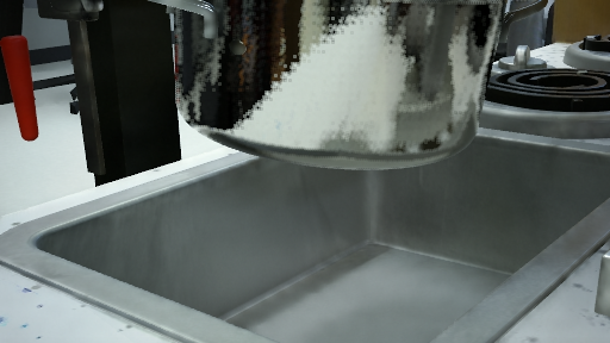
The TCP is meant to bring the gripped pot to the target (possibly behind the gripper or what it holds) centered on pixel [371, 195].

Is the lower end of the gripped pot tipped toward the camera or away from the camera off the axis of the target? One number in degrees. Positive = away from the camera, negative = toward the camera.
2
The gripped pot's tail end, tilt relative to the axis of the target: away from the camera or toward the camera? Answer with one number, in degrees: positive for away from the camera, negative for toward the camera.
-2
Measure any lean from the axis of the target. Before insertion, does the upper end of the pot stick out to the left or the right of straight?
right
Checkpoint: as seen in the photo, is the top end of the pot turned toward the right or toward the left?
right
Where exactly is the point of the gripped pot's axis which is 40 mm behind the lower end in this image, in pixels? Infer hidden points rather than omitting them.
(334, 30)
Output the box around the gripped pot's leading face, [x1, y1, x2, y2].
[193, 97, 455, 173]
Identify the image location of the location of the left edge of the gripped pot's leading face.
(194, 116)
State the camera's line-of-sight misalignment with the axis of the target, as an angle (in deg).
71°
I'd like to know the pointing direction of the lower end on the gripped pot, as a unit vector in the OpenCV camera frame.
[-0.09, 0.94, 0.32]
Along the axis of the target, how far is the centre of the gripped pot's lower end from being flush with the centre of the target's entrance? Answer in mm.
28.3 mm
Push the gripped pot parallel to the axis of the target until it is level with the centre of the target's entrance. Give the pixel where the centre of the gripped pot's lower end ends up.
(326, 196)
